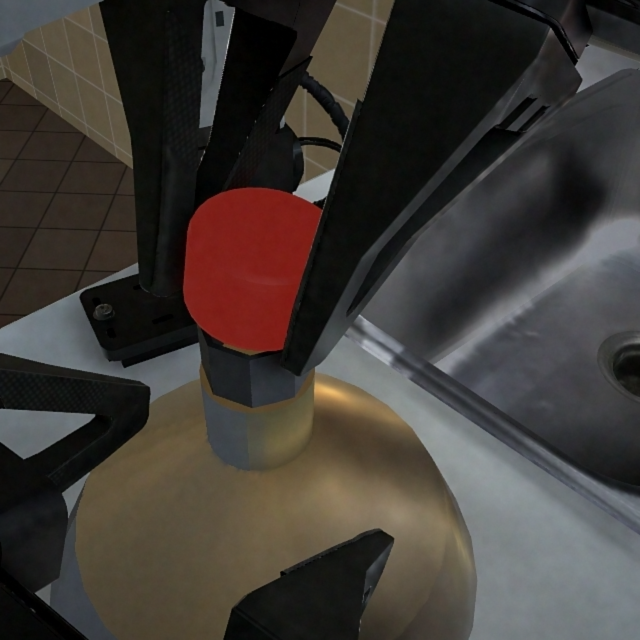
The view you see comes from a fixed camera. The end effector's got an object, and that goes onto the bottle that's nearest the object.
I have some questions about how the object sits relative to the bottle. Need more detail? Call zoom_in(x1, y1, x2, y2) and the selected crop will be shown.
zoom_in(150, 220, 390, 460)
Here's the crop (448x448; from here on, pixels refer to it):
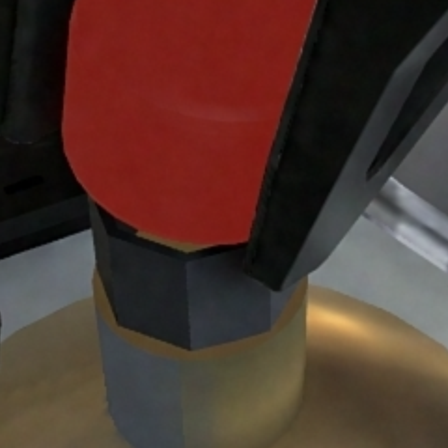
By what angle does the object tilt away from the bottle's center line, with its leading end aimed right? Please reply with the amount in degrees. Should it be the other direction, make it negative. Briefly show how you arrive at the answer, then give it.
Leading end at [197, 151]
20 mm back along its center line: [220, 20]
If it were straight, that would be at [190, 14]
The difference has a component of 29.2 px right
At about 9.24 px/mm, that's 29.2 / 9.24 = 3.2 mm
Its rear end leans asin(3.2 / 20) = 9° that way, so its leading end points left
Answer: -9
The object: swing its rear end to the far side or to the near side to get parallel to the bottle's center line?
Far side
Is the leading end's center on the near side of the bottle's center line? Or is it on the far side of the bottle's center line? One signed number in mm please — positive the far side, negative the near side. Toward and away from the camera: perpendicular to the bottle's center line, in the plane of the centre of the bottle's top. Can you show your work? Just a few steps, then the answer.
Leading end at [197, 151], bottle at [195, 181]
Gap along the axis ≈ 5.1 mm
Pushed straight on, it lands at [199, 182]
Its miss has a component of 1.2 px to the near side
Scale that way ≈ 5.64 px/mm
Offset = 1.2 / 5.64 = 0.2 mm
Answer: -0.2
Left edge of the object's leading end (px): [62, 142]
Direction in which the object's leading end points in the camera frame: [-0.18, 0.69, 0.70]
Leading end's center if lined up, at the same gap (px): [193, 150]
